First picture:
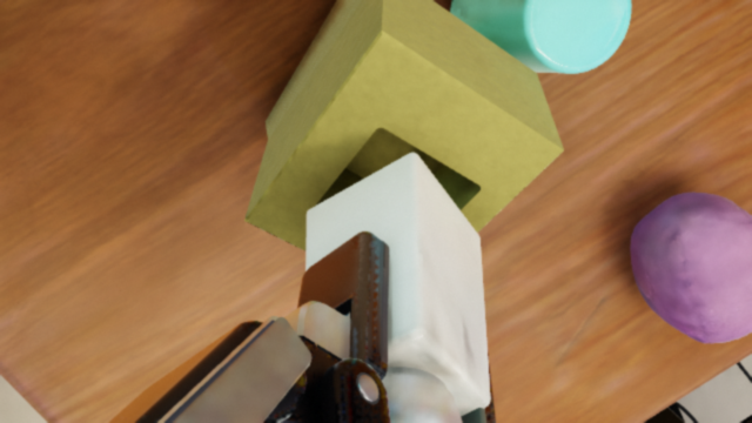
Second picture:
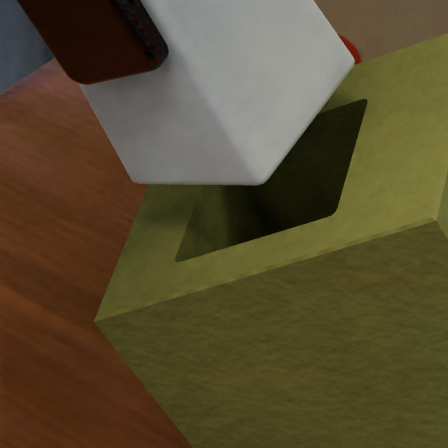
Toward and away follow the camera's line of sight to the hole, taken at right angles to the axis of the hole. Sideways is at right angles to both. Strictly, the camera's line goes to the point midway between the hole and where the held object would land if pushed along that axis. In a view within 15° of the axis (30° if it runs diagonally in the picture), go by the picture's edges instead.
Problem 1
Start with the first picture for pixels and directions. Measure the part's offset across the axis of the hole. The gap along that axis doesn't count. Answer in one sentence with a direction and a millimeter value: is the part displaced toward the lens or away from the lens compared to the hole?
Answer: It is displaced 1.6 mm toward the lens.
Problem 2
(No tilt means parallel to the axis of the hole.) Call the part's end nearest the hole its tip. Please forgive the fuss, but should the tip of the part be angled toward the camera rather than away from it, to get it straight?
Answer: Yes
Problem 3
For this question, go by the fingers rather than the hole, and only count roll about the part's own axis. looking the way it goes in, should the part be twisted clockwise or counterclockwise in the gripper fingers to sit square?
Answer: counterclockwise
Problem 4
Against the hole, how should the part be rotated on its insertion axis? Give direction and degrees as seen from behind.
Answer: Anticlockwise 22°
